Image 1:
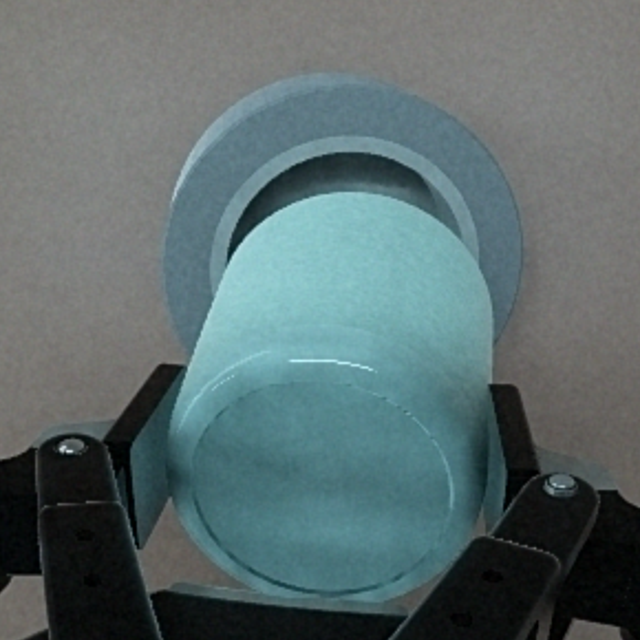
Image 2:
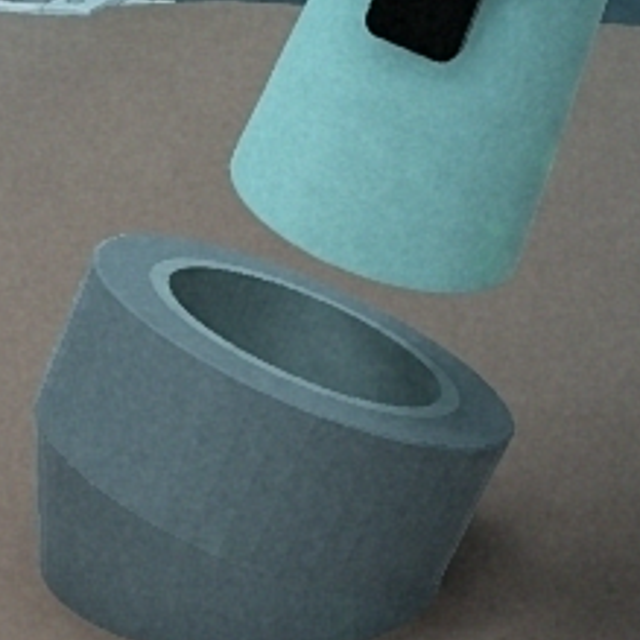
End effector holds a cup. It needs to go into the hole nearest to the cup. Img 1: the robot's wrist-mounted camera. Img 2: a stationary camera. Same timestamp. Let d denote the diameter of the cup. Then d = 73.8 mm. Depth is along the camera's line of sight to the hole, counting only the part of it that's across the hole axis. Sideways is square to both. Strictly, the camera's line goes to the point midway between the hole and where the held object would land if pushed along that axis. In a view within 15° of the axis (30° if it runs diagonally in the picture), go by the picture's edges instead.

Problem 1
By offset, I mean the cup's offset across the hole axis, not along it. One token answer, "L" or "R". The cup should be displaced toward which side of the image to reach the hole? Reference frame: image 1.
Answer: R

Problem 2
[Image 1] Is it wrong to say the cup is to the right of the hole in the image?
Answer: Yes

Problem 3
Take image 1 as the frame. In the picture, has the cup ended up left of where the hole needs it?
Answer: Yes

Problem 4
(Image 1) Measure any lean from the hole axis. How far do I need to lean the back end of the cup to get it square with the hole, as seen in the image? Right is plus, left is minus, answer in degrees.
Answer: 11.7°

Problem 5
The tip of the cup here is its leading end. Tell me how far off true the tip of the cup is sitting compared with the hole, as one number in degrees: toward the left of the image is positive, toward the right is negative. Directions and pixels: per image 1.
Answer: -11.7°

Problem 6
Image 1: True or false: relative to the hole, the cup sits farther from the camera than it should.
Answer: True

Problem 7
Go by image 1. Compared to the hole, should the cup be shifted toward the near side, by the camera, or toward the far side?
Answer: Toward the near side, 2 mm.

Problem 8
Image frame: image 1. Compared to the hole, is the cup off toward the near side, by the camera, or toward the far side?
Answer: Toward the far side, 2 mm.

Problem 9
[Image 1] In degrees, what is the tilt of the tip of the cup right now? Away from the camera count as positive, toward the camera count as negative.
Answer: +5.4°

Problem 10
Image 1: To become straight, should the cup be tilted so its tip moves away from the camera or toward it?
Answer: It should be tilted so its tip moves toward the camera.
